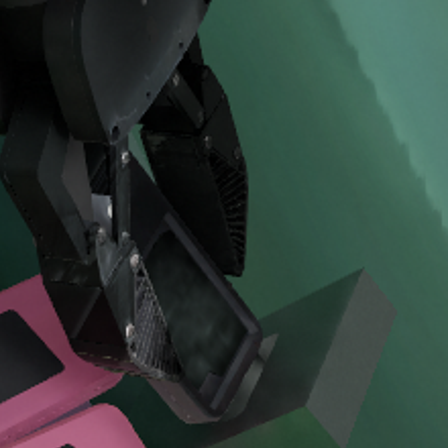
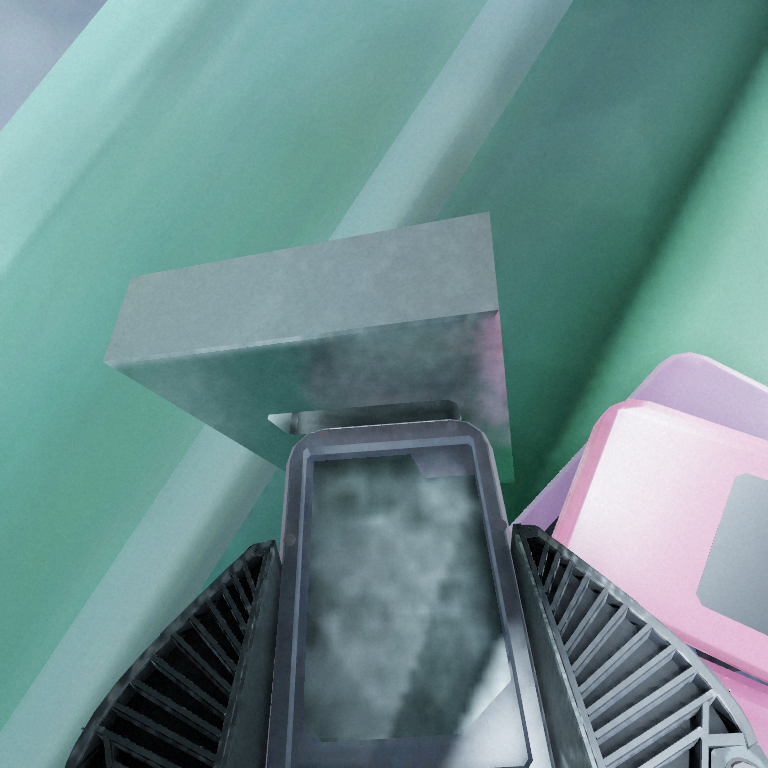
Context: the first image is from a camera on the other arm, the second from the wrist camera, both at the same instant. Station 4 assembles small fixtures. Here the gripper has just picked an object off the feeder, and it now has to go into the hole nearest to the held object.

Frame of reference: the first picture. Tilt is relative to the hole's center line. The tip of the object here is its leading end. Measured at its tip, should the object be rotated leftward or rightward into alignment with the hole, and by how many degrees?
Rightward, 2°
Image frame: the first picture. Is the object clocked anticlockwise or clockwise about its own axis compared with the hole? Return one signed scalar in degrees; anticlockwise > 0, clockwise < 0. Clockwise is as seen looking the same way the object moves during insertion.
-12
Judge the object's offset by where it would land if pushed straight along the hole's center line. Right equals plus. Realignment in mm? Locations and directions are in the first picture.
6.0 mm
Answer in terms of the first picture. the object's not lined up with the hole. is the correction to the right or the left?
to the right
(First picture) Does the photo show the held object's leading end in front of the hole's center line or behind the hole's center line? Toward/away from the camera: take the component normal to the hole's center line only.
In front
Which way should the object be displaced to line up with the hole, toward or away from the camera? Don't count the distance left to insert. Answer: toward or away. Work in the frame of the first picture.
away
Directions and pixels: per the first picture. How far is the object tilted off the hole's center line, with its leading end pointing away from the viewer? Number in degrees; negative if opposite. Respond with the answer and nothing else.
10
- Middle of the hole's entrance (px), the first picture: (246, 378)
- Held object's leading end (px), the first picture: (231, 383)
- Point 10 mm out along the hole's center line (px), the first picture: (231, 361)
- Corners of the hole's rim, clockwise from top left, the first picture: (250, 345), (280, 330), (241, 414), (210, 427)
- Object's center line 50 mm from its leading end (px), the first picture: (163, 298)
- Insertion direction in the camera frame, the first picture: [0.66, 0.67, 0.34]
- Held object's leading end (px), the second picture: (388, 433)
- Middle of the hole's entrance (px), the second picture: (363, 418)
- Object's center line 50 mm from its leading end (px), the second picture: (400, 631)
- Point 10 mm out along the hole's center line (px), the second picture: (361, 452)
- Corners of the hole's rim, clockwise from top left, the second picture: (262, 415), (455, 398), (462, 422), (288, 435)
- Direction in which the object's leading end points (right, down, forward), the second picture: [-0.05, -0.81, 0.58]
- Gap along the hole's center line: 4.1 mm
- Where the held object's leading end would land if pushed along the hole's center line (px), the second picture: (388, 419)
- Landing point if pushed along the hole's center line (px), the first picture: (237, 390)
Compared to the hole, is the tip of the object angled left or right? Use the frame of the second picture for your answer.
Left.
